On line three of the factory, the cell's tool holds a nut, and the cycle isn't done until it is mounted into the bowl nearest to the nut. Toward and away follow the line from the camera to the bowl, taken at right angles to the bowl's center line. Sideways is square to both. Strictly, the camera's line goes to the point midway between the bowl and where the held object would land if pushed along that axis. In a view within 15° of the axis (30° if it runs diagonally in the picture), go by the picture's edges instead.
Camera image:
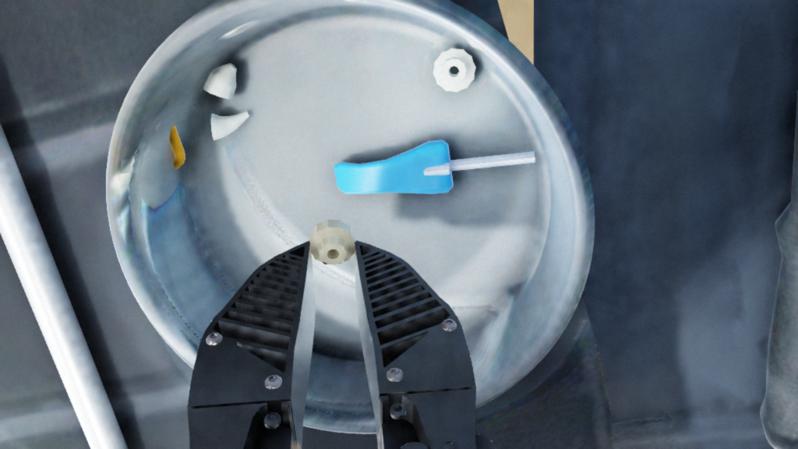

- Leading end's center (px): (332, 237)
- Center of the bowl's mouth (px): (339, 234)
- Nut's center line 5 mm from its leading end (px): (332, 246)
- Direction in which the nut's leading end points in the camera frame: [-0.11, -0.56, 0.82]
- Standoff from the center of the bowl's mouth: 5.1 mm
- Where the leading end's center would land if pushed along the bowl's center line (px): (336, 231)
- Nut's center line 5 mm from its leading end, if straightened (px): (329, 242)

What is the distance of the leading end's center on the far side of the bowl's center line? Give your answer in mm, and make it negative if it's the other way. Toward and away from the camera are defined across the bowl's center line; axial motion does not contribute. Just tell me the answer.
-0.4

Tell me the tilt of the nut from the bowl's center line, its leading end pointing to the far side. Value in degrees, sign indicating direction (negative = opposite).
-6.3

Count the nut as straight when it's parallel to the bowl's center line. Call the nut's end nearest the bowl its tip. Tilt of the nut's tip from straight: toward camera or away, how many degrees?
Toward, 6.3°

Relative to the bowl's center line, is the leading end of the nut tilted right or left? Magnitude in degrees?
Left, 18.3°
